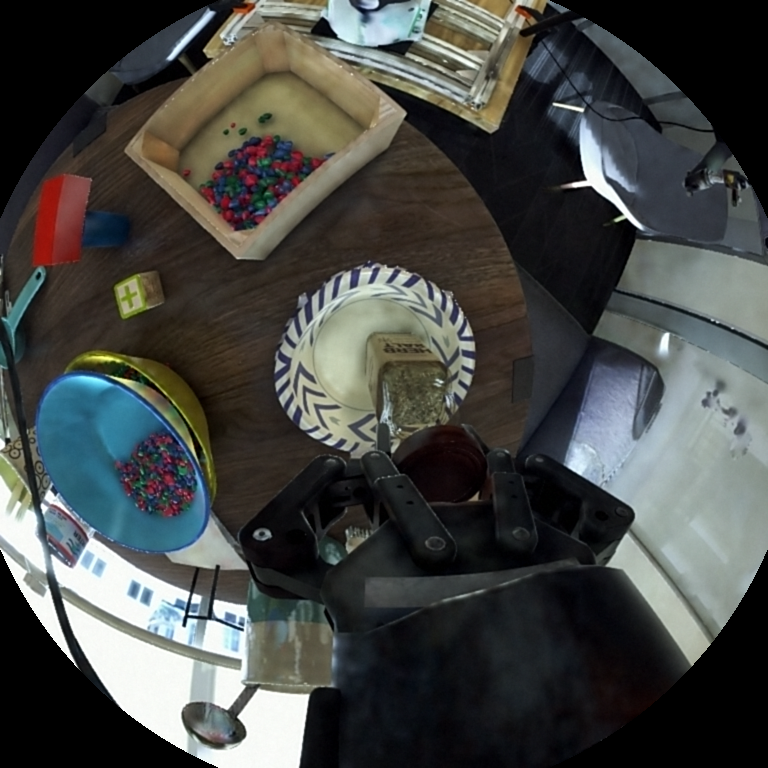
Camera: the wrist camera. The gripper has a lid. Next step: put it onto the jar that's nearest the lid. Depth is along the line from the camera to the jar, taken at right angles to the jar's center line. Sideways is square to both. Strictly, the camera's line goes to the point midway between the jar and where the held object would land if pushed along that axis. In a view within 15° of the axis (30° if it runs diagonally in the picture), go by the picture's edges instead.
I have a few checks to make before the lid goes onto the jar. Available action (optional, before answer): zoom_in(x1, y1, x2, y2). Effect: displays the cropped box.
zoom_in(330, 340, 510, 520)
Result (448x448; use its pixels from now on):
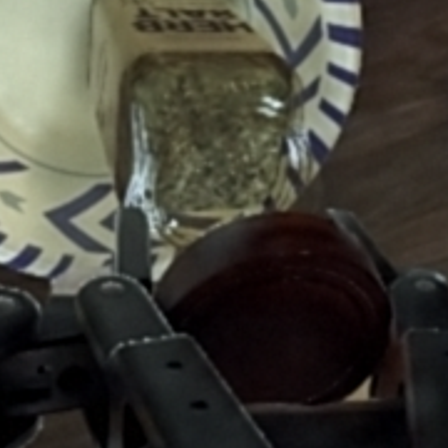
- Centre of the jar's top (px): (241, 204)
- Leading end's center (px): (265, 305)
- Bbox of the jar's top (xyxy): [155, 124, 323, 275]
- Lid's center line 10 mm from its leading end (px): (274, 341)
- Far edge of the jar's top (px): (272, 263)
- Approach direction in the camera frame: [-0.16, -0.41, 0.90]
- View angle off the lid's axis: 42 degrees
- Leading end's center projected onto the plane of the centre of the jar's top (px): (230, 234)
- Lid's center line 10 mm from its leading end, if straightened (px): (283, 340)
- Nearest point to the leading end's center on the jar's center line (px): (280, 273)
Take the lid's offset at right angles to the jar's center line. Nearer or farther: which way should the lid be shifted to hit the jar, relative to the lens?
Nearer
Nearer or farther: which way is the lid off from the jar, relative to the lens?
Farther
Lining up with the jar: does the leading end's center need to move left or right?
Right
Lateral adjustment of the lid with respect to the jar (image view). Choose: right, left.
Right
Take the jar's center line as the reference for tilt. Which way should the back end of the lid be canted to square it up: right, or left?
It should be canted right.
